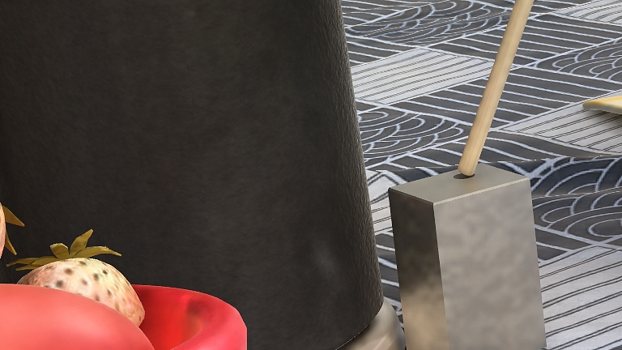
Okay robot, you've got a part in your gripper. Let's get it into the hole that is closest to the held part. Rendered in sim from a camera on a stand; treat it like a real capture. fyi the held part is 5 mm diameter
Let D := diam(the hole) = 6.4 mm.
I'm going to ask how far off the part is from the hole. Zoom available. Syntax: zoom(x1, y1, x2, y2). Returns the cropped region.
zoom(380, 80, 520, 220)
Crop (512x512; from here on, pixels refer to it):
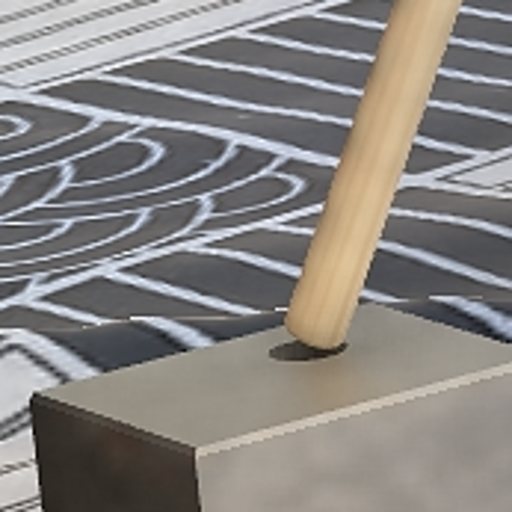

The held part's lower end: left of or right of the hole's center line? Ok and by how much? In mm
0.4 mm right

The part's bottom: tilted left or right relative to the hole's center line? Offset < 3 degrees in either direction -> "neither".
left

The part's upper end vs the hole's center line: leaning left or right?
right

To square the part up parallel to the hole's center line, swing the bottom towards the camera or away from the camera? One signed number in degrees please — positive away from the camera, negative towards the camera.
-8

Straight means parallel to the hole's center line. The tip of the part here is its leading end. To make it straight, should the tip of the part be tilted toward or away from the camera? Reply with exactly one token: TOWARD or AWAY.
TOWARD

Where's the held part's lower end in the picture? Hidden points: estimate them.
(311, 336)

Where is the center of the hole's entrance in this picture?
(308, 349)

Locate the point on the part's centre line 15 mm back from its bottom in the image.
(371, 166)

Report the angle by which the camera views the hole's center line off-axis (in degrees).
75

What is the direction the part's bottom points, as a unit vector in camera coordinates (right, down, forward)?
[-0.28, 0.88, 0.39]

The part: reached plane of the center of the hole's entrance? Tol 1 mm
yes

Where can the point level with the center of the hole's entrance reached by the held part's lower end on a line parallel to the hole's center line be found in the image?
(313, 348)
